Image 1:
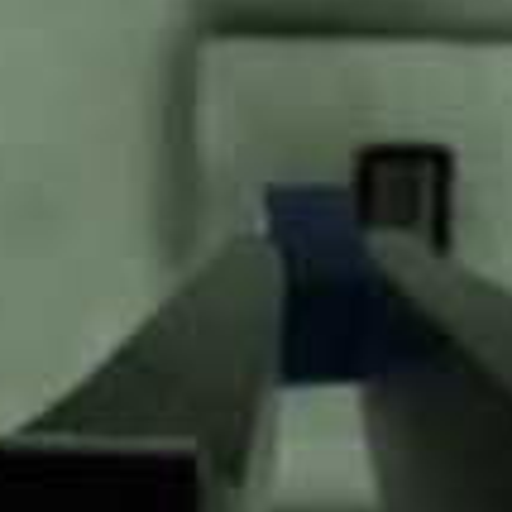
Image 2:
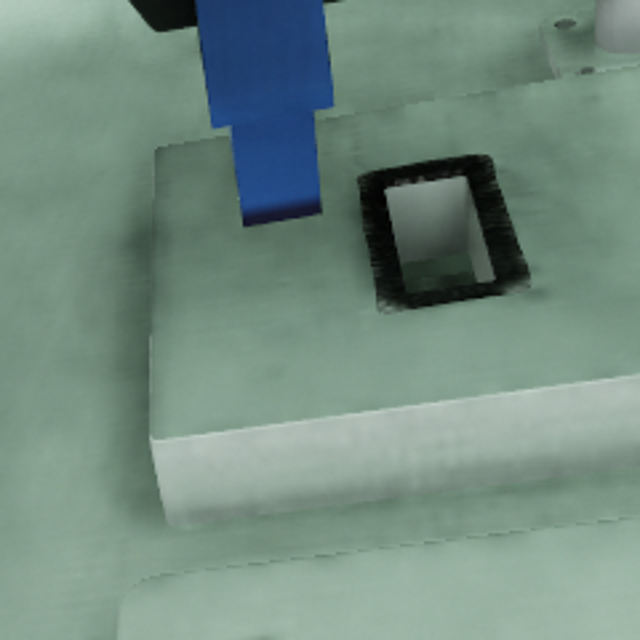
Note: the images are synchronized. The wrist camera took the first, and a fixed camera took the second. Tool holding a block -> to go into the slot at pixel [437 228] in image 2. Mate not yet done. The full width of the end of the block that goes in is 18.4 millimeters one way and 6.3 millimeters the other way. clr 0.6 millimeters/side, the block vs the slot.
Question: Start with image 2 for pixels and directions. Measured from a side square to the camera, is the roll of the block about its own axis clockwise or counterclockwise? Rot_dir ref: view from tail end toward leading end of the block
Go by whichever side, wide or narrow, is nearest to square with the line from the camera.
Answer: Counterclockwise

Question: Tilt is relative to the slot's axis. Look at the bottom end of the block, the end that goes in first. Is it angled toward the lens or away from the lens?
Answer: away

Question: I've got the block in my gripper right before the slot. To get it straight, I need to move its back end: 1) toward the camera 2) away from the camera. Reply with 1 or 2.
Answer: 2

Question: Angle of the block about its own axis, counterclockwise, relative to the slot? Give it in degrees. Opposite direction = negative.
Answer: 3
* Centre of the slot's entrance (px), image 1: (401, 243)
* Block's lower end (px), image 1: (297, 257)
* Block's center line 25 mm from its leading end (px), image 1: (321, 328)
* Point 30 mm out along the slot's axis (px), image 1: (453, 287)
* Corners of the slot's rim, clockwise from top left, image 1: (373, 162), (435, 163), (428, 322), (367, 322)
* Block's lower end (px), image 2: (270, 156)
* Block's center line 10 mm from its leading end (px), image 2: (258, 47)
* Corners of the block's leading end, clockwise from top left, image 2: (223, 105), (295, 91), (322, 214), (243, 227)
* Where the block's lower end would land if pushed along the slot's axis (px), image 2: (282, 254)
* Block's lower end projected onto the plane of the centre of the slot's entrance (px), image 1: (291, 245)

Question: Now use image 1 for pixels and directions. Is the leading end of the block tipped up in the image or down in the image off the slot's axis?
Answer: Up

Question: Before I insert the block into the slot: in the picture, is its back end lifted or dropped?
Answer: Dropped
